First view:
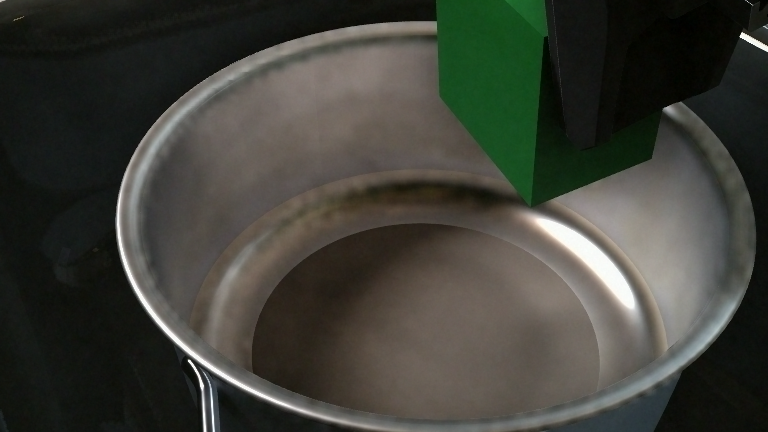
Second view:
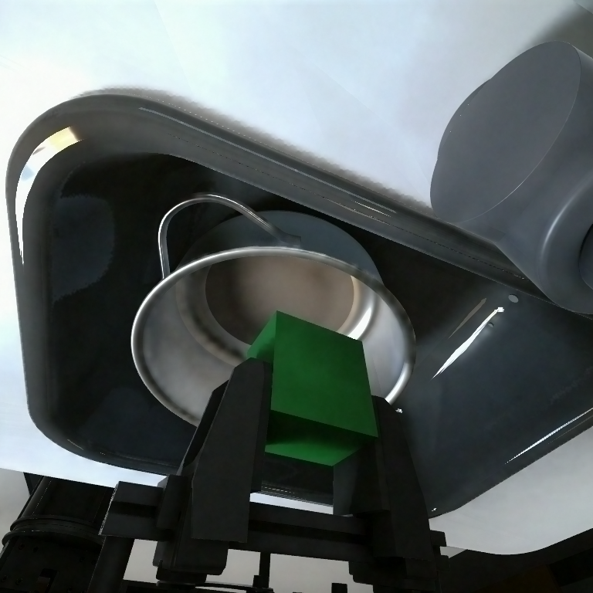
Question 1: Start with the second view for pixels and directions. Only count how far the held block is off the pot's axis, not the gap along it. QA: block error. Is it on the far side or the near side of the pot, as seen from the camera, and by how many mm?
Near side, 20.2 mm
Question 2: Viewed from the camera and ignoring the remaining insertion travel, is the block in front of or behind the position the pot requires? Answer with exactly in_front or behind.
in_front
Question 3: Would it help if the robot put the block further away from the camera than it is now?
Yes
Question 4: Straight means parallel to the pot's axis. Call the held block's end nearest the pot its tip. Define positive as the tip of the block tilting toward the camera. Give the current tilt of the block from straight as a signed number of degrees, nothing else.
7
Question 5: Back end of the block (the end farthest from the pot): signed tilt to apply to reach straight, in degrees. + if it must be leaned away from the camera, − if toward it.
-7°
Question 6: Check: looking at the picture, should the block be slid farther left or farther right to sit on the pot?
Farther left
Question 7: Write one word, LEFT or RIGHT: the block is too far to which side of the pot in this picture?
RIGHT
